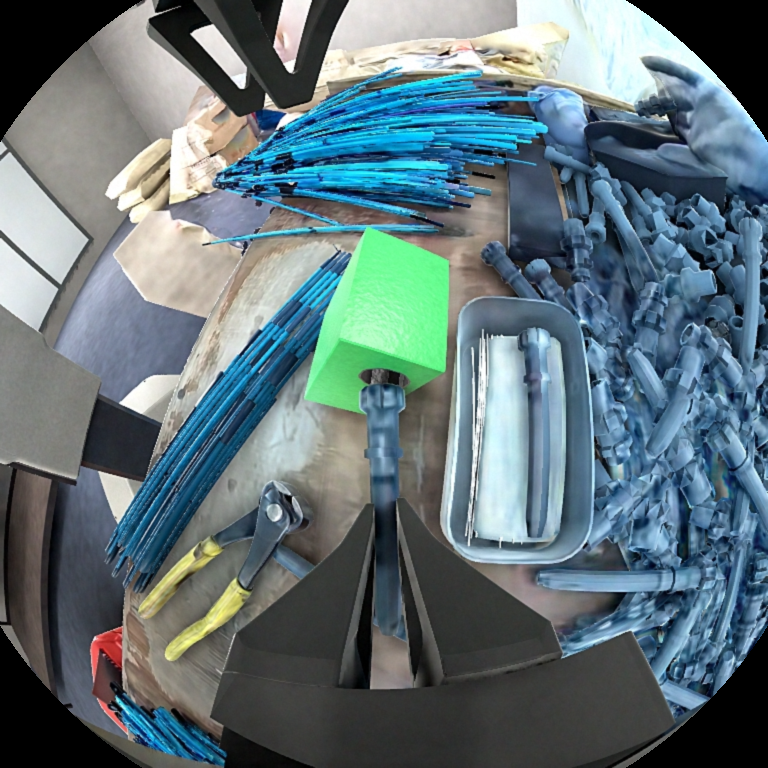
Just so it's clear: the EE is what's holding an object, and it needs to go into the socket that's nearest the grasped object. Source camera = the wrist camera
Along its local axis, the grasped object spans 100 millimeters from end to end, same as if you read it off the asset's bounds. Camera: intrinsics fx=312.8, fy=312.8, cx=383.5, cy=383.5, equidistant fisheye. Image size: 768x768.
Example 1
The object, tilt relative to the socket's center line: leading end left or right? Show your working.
Leading end at [381, 388]
50 mm back along its center line: [385, 517]
If it were straight, that would be at [363, 517]
The difference has a component of 22.4 px right
At about 2.73 px/mm, that's 22.4 / 2.73 = 8.2 mm
Its rear end leans asin(8.2 / 50) = 9° that way, so its leading end points left
Final answer: left
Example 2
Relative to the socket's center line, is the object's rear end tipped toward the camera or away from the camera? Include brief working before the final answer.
If it were straight, the object would be seen about 69° from end-on
It's seen about 75° from end-on
Its rear end leans 75 - 69 = 6° away from the camera, so its leading end points toward the camera
Final answer: away
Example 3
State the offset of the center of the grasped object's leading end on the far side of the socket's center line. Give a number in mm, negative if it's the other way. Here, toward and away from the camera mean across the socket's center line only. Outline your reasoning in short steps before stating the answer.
Leading end at [381, 388], socket at [384, 379]
Gap along the axis ≈ 2.2 mm
Pushed straight in, it lands at [382, 383]
Its miss has a component of 3.8 px away from the camera
Scale that way ≈ 0.96 px/mm
Offset = 3.8 / 0.96 = 4.0 mm
Final answer: +4.0
